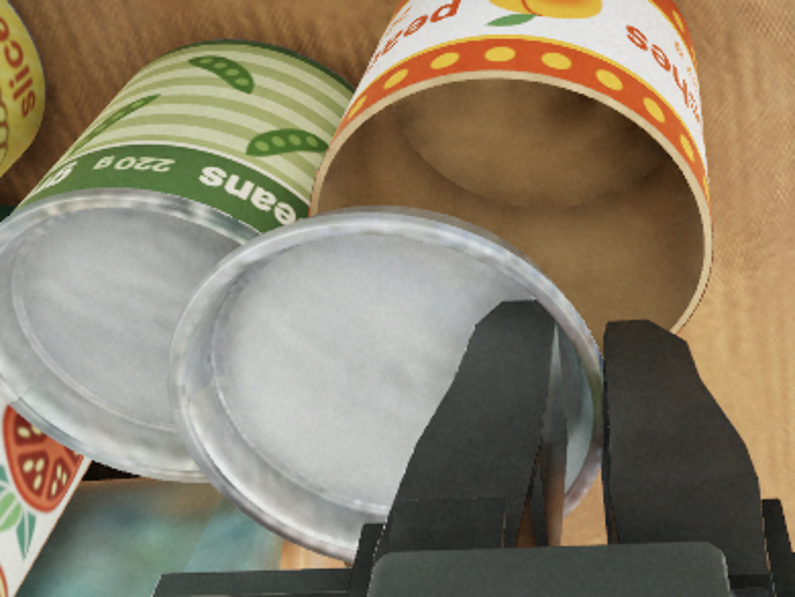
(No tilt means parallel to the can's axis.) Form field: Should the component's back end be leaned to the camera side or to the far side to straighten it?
The back end should be leaned 6° to the far side.
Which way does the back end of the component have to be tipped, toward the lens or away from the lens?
Away from the lens
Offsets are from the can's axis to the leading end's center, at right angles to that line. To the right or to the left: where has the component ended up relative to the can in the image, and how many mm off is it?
To the left, 12.5 mm
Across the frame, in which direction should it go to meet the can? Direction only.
right
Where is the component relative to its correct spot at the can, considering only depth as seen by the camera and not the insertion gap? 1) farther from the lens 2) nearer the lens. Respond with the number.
1
